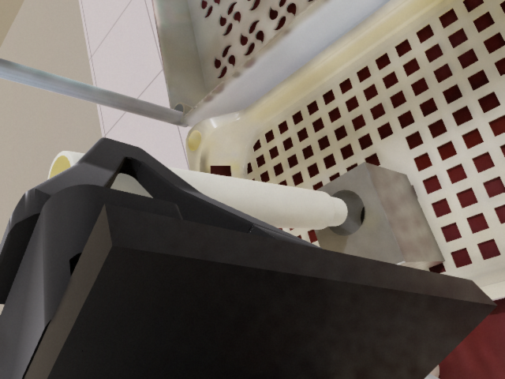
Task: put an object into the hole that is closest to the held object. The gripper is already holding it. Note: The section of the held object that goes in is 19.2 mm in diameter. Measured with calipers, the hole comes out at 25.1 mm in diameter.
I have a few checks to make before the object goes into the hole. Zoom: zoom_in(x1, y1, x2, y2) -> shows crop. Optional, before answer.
zoom_in(240, 110, 430, 300)
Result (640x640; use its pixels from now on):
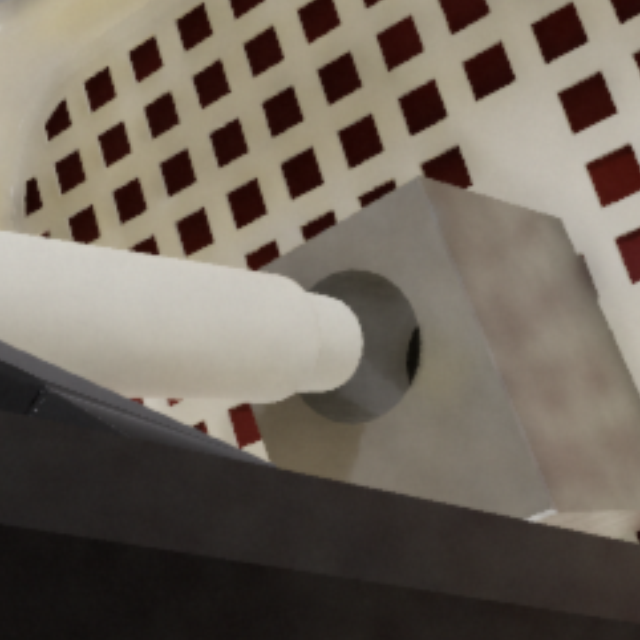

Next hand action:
Shift the object 2.5 mm further from the camera. Then slide it straight in.

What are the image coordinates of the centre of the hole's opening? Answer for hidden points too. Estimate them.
(350, 346)

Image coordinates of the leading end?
(321, 343)

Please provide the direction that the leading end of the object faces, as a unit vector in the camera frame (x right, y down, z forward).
[0.70, 0.09, 0.71]

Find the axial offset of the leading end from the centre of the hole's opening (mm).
12.3 mm

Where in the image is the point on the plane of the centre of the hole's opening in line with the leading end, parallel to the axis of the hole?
(363, 349)

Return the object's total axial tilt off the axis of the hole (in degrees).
1°
